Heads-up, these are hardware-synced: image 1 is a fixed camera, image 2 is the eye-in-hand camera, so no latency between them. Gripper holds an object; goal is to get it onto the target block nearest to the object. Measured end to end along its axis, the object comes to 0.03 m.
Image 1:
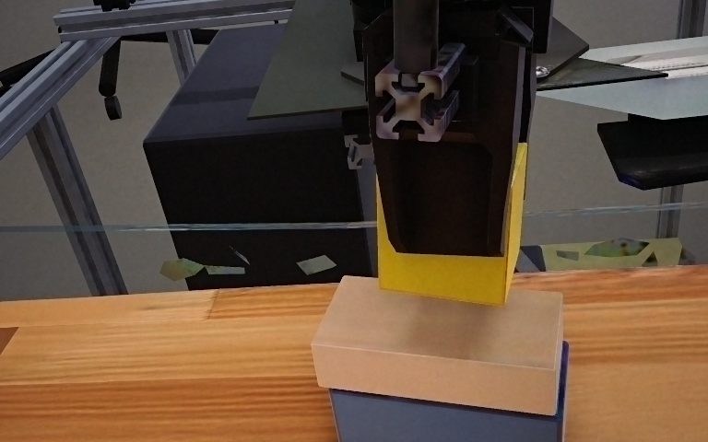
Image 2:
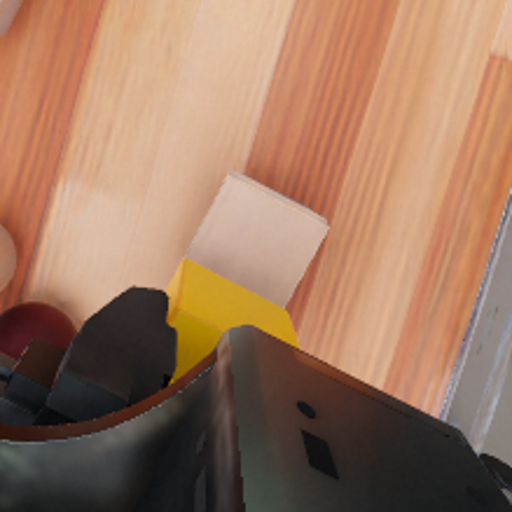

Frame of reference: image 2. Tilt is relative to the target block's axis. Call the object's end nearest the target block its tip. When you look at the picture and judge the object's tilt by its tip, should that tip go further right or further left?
The tip should go further right.

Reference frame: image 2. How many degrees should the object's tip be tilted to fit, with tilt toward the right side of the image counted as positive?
8°

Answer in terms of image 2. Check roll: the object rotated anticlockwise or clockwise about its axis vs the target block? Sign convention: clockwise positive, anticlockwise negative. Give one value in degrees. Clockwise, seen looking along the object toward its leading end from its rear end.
+1

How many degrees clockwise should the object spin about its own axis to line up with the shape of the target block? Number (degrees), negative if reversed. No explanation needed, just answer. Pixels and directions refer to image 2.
-1

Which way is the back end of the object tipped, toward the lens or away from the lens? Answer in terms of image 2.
Away from the lens

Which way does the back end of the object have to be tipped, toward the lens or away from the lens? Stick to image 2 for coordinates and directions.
Toward the lens

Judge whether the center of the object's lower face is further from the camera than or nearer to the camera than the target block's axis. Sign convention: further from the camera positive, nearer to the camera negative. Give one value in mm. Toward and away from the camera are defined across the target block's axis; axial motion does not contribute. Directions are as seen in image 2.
+4.4

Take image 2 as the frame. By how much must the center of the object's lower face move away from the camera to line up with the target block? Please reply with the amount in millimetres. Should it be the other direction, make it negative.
-4.4

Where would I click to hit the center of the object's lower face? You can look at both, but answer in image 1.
(451, 271)

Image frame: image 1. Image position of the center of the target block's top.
(437, 317)

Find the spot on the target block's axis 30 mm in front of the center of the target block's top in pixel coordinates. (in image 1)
(428, 219)

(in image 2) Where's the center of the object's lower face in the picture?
(207, 335)

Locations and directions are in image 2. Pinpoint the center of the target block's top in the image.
(223, 302)

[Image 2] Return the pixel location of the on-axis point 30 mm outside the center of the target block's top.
(210, 339)

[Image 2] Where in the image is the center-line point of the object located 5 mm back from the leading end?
(207, 345)

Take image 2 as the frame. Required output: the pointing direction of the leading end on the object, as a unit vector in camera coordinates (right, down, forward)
[0.06, -0.14, 0.99]

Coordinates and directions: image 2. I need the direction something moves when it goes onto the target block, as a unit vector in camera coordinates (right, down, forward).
[0.17, -0.01, 0.99]

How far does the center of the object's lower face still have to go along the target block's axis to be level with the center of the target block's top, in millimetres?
15.4 mm

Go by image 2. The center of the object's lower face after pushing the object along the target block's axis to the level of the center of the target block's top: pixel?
(213, 316)

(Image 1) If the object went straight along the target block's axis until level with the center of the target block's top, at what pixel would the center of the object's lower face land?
(455, 319)

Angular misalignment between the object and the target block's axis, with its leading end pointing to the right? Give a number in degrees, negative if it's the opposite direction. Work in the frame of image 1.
-6

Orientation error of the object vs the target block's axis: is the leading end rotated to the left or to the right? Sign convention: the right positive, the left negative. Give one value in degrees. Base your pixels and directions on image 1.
-6
